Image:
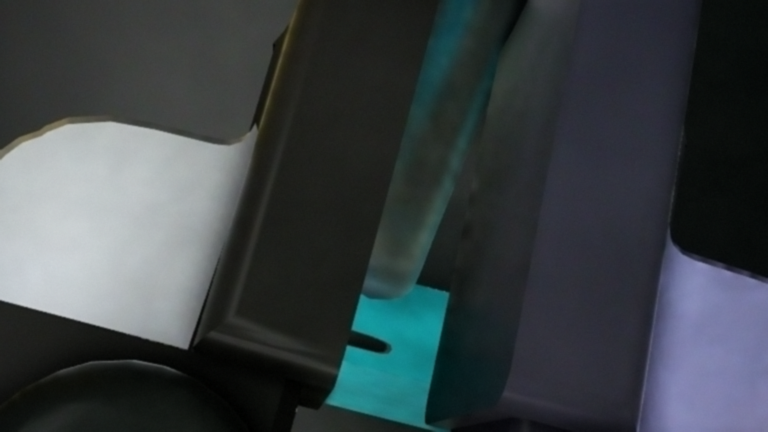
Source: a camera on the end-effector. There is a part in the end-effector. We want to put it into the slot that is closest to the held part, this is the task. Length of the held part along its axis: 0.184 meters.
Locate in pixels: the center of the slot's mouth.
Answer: (346, 336)
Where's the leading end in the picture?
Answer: (361, 292)
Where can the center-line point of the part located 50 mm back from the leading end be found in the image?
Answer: (404, 166)
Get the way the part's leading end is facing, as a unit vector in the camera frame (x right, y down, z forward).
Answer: [-0.12, 0.38, 0.92]
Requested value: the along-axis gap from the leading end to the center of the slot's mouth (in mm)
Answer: 18.3 mm
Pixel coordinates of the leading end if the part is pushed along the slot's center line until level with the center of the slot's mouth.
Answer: (353, 327)
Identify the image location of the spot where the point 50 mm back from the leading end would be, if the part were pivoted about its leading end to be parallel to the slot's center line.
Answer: (400, 134)
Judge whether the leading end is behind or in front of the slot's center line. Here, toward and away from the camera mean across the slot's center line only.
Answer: Behind
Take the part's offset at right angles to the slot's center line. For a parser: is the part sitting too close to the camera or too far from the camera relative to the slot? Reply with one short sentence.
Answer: It is too far from the camera.
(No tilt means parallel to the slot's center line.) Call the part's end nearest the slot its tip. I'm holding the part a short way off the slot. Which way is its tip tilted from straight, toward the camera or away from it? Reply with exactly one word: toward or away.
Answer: away
